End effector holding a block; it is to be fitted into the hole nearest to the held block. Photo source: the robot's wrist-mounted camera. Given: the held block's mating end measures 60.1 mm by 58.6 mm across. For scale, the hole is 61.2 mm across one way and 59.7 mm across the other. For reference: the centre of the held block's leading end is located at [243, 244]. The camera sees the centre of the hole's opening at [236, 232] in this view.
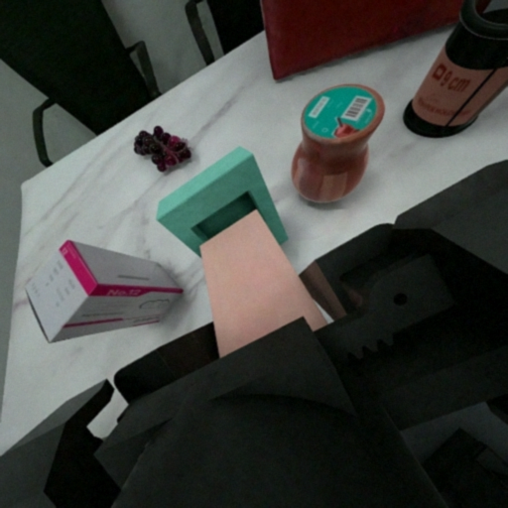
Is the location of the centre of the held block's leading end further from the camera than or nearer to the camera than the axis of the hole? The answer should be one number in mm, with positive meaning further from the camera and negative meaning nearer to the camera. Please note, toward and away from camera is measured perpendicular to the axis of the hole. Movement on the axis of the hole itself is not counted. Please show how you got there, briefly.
Leading end at [243, 244], hole at [236, 232]
Gap along the axis ≈ 7.3 mm
Pushed straight in, it lands at [241, 240]
Its miss has a component of 9.3 px further from the camera
Scale that way ≈ 0.8 px/mm
Offset = 9.3 / 0.8 = 11.6 mm
=> +11.6

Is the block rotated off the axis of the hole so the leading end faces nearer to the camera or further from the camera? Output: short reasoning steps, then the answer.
If it were straight, the block would be seen about 41° from end-on
It's seen about 48° from end-on
Its rear end leans 48 - 41 = 7° further from the camera, so its leading end points nearer to the camera
=> Nearer

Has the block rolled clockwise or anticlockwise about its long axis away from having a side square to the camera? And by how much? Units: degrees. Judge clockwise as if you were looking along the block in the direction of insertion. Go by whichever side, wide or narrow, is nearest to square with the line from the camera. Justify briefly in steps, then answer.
Across its leading end, its midline runs from [218, 260] to [268, 228]
Square to the camera, that would run from [215, 256] to [270, 233]
So it's rolled about 14° anticlockwise
=> 14° anticlockwise

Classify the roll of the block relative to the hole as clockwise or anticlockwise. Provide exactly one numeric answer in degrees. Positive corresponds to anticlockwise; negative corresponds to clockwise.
+3

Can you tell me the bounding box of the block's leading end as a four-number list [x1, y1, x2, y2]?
[199, 207, 278, 271]

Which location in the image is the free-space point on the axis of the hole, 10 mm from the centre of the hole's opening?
[239, 238]

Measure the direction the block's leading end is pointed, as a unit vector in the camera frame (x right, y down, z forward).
[-0.33, -0.72, 0.61]

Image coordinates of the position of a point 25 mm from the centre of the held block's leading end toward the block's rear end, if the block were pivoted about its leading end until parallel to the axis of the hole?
[251, 261]
